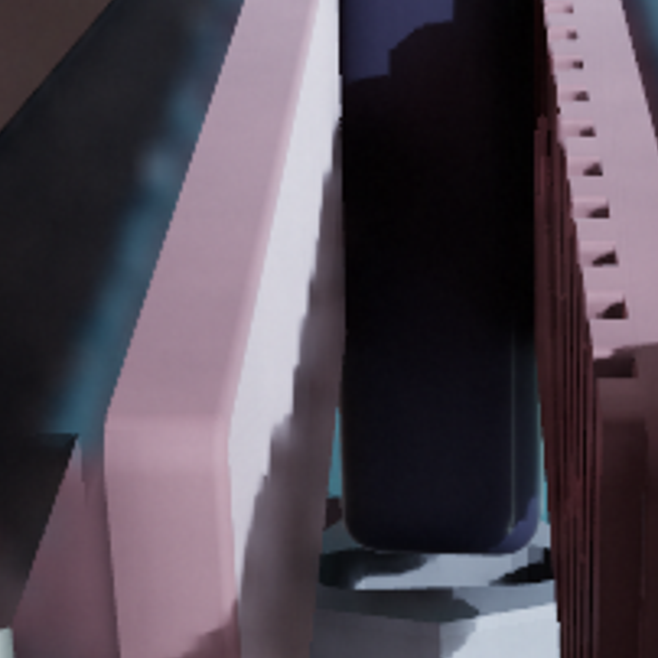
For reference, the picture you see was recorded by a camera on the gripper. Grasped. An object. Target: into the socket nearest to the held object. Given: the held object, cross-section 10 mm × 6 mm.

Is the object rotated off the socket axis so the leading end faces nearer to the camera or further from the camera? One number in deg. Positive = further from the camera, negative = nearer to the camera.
5
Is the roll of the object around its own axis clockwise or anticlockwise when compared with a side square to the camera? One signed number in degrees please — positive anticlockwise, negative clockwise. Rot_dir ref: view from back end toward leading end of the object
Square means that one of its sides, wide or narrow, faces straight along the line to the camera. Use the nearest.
-8
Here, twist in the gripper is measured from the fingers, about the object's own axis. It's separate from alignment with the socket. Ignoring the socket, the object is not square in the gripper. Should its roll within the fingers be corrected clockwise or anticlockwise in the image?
Anticlockwise
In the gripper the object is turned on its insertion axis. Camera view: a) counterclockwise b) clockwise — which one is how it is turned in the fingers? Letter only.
b
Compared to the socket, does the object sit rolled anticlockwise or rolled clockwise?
clockwise
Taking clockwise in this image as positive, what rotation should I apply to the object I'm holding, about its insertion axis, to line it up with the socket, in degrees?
-8°
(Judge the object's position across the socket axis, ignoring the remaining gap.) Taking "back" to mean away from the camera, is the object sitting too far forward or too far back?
too far forward
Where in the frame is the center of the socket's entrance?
[438, 565]
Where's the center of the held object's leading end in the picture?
[443, 546]
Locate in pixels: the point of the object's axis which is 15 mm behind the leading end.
[439, 253]
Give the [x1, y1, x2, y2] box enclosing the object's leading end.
[344, 527, 541, 566]
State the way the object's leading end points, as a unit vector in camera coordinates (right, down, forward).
[0.01, 0.96, 0.29]
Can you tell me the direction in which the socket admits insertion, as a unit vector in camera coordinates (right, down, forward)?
[0.02, 0.98, 0.22]
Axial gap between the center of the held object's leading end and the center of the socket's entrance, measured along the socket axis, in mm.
2 mm
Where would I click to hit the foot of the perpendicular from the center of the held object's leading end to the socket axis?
[437, 536]
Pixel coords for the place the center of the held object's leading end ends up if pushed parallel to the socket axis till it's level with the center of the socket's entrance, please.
[444, 576]
